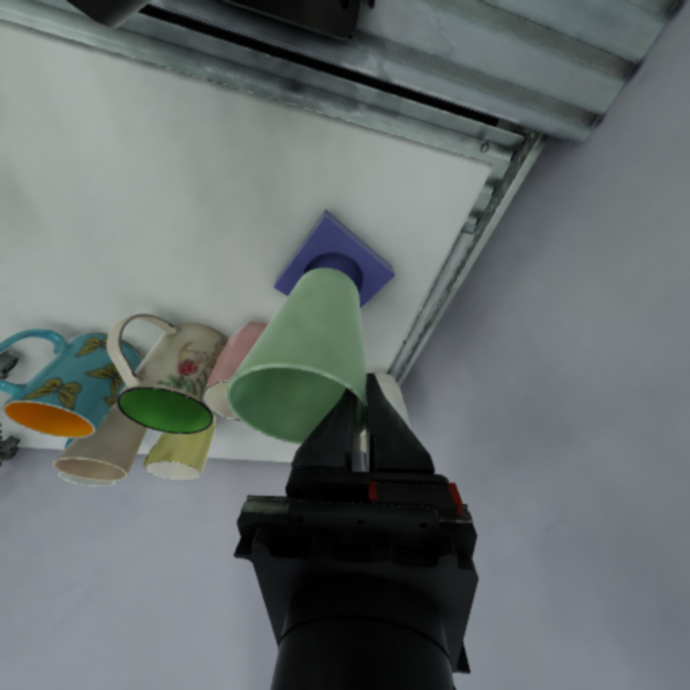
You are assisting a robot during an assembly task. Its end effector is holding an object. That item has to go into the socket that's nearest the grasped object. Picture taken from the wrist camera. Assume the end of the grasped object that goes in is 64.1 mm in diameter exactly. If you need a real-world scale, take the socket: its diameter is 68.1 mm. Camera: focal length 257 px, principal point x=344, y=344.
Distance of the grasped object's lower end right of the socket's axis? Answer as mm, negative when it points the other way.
-5

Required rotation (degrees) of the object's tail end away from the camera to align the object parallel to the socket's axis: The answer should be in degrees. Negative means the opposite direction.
0

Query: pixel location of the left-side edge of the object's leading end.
x=297, y=292

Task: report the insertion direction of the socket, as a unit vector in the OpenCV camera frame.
[-0.03, -0.69, 0.72]

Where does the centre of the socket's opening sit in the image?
x=333, y=281

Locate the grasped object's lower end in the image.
x=327, y=295

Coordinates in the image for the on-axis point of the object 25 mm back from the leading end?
x=323, y=311

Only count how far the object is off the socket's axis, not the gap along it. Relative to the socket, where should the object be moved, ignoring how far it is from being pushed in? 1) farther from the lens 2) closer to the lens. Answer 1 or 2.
1

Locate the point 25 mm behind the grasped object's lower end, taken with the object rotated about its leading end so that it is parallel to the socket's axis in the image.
x=327, y=311

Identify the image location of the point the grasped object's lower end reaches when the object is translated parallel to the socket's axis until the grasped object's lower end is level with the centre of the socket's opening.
x=328, y=272

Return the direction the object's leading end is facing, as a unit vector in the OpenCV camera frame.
[0.10, -0.69, 0.72]

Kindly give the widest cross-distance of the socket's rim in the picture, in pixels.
61

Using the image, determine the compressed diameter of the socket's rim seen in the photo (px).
54
